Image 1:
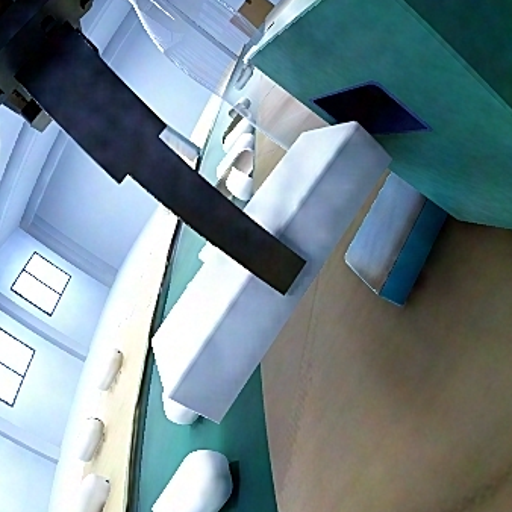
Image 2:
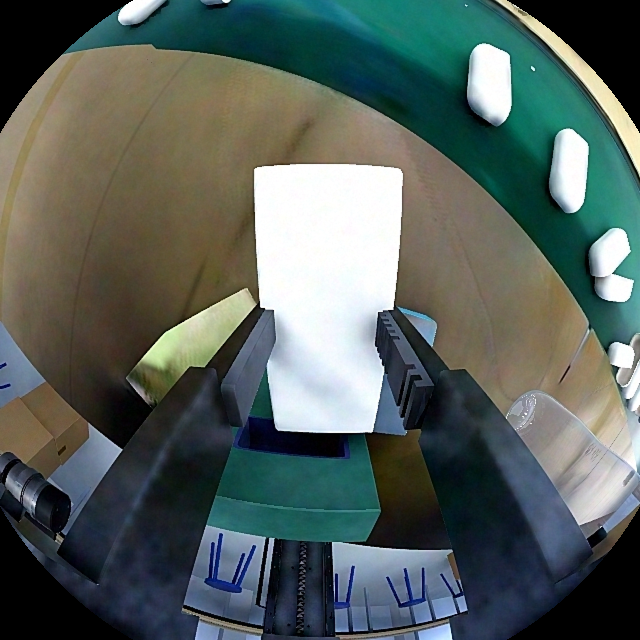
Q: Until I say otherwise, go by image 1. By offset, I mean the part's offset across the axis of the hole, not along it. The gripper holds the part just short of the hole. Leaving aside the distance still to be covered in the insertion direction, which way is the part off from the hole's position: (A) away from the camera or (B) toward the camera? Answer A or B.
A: A
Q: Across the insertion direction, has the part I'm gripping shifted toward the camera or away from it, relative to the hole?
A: It has shifted away from the camera.
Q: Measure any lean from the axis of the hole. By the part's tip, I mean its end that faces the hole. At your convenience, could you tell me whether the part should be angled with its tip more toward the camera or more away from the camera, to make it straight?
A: Toward
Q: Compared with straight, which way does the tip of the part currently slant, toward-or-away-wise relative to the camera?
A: Away from the camera
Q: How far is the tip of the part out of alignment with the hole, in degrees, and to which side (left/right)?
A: 5 degrees, right
